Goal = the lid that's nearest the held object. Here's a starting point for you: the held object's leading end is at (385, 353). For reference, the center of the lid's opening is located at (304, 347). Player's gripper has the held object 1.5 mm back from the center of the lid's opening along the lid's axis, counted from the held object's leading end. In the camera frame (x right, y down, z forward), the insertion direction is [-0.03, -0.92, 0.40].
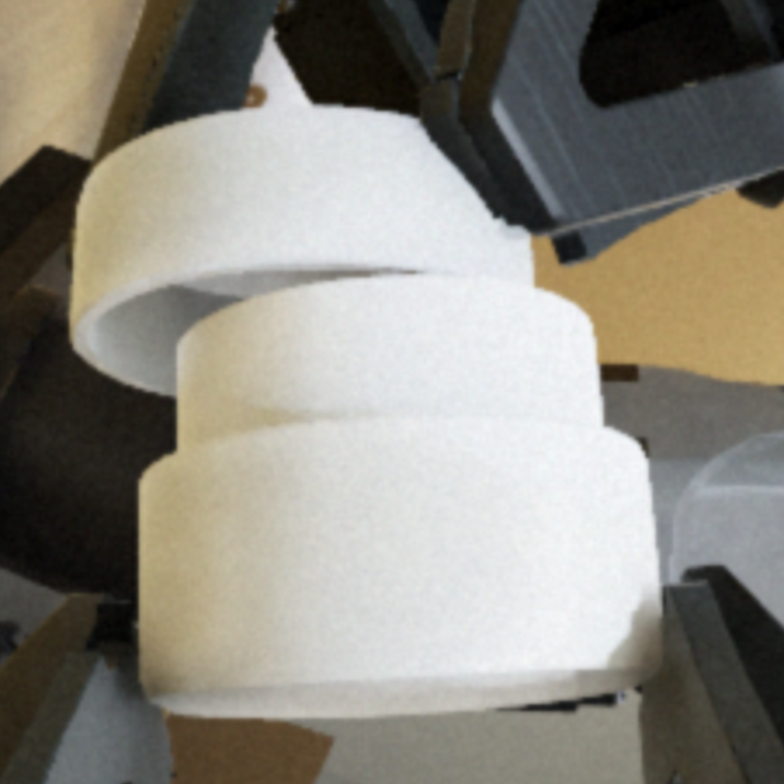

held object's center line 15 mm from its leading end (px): (397, 566)
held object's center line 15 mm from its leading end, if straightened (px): (393, 567)
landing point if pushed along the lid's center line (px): (384, 332)
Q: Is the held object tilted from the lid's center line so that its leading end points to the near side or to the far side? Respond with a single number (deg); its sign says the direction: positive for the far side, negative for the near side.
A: 1
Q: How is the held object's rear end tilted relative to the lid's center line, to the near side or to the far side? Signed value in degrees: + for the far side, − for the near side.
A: -1
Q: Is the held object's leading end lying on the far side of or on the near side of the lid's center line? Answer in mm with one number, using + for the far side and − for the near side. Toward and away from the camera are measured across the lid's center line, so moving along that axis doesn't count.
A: -3.0
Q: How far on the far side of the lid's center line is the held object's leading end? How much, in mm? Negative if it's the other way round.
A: -3.0
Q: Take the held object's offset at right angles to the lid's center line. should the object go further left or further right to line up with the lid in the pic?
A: further left
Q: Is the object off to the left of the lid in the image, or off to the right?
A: It's off to the right.
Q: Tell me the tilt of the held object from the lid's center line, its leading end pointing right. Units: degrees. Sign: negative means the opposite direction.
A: -1
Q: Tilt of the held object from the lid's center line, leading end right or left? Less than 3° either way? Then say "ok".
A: ok
